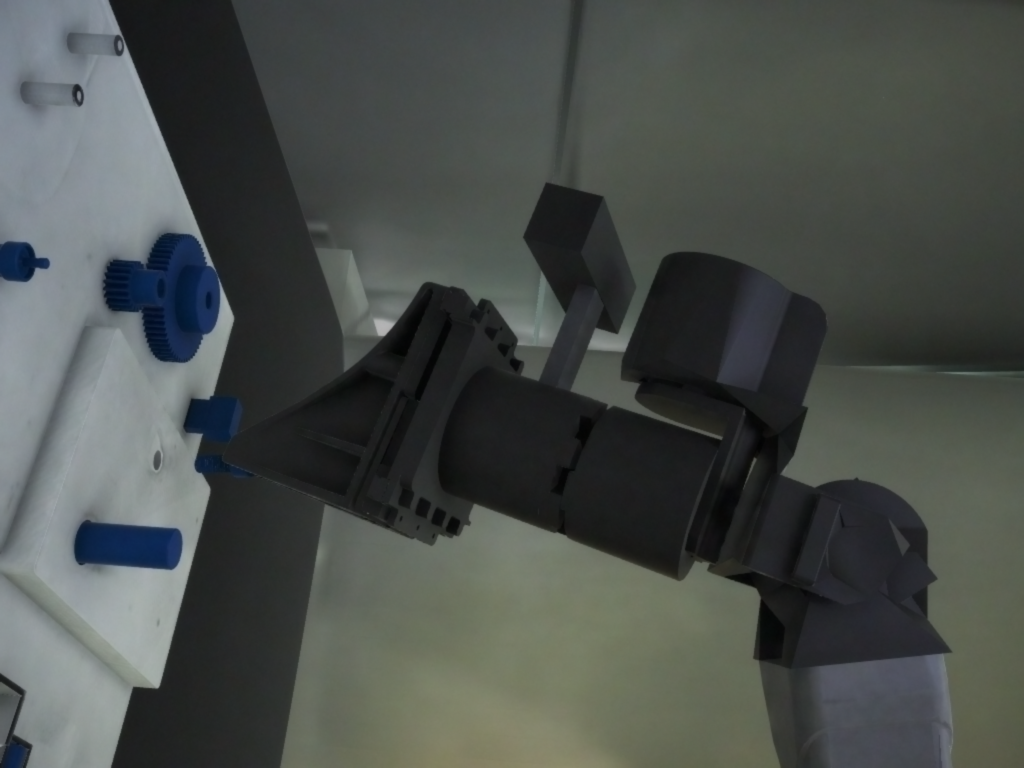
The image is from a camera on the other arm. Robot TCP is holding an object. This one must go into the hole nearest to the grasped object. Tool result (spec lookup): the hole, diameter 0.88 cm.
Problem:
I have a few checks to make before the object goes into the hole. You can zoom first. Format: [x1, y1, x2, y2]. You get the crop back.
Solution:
[140, 380, 280, 520]
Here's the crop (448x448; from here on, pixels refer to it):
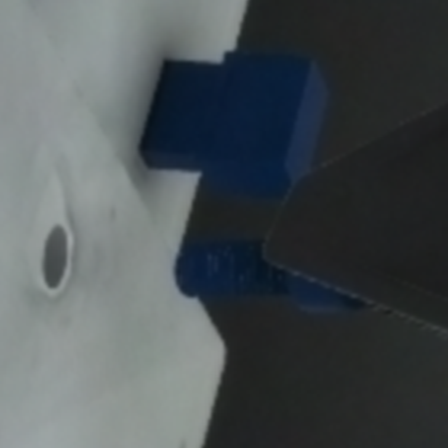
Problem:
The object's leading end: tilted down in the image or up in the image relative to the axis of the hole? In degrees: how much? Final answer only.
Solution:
4.6° down
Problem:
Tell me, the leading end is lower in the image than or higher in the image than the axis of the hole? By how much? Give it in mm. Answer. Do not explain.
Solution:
0.3 mm lower
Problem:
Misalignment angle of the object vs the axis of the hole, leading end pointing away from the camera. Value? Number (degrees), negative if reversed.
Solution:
+18.3
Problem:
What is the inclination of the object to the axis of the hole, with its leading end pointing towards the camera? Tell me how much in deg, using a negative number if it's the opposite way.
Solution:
-18.3
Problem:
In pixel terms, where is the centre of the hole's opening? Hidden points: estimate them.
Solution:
[56, 256]
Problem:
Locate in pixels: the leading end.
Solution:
[191, 269]
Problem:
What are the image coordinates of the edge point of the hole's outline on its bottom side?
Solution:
[53, 288]
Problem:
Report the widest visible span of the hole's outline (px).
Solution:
63
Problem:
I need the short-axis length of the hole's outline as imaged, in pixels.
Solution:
24
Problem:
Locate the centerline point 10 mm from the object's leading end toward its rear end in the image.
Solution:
[250, 267]
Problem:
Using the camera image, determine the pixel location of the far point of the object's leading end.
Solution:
[209, 269]
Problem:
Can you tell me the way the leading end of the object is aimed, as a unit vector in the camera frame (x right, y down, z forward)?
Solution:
[-0.94, 0.05, 0.35]
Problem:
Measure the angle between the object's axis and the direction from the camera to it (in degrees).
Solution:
52.7
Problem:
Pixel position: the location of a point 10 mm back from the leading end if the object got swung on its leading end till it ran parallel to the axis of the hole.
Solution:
[260, 274]
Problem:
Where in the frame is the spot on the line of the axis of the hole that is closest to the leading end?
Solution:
[187, 266]
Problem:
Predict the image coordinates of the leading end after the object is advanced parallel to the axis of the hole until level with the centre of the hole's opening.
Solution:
[61, 259]
